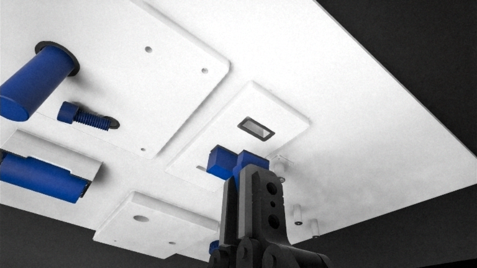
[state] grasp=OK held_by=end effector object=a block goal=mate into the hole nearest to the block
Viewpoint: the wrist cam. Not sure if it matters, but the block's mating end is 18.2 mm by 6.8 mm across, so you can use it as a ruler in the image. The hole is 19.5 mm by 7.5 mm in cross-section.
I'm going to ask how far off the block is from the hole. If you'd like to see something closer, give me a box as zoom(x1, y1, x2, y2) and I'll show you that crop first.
zoom(210, 80, 310, 180)
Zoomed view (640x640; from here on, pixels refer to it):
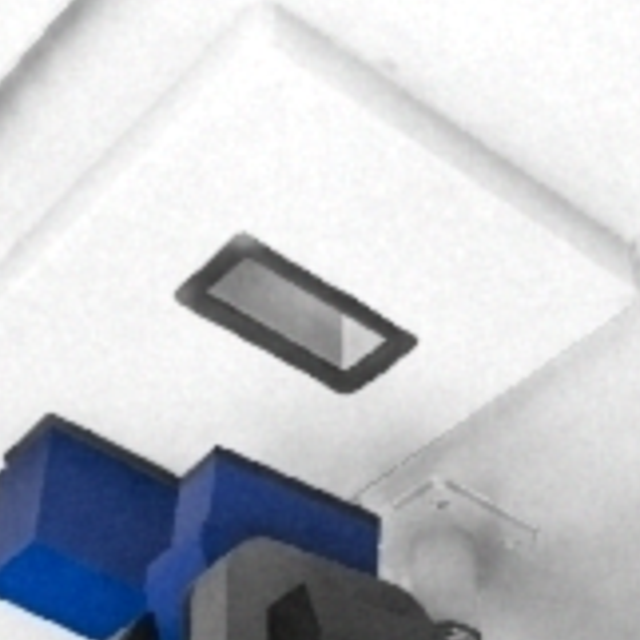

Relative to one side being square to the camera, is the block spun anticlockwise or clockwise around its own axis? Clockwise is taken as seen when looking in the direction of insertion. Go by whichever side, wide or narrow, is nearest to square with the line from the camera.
clockwise

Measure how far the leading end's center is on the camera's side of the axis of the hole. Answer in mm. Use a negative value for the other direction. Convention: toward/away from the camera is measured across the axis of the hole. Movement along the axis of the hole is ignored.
0.1

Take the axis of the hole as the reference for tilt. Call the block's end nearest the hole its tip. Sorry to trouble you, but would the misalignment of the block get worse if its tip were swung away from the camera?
No

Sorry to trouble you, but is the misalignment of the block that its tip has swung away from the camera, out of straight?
No
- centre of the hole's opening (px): [297, 319]
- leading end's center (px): [281, 496]
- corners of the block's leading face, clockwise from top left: [180, 477], [217, 444], [381, 515], [340, 545]
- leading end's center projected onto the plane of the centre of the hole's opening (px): [287, 318]
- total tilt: 4°
